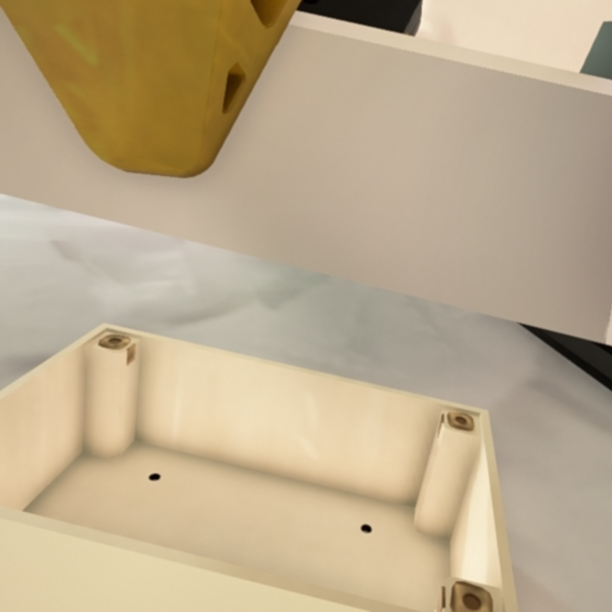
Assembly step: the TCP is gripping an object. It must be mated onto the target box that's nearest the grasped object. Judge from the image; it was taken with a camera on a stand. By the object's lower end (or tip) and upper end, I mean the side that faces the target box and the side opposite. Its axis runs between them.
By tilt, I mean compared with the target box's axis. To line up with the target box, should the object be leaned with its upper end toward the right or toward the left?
Its upper end should be leaned toward the left.
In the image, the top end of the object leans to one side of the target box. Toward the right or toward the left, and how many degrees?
Toward the right, 6°
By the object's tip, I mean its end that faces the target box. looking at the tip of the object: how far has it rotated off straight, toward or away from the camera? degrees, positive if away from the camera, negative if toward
-19°
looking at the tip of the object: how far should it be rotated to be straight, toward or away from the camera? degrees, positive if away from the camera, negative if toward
+19°
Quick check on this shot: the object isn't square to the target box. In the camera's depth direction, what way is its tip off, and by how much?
Toward the camera, 19°
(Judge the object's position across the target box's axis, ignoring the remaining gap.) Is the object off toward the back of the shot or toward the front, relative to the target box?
Toward the front
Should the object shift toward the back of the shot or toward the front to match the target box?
Toward the back
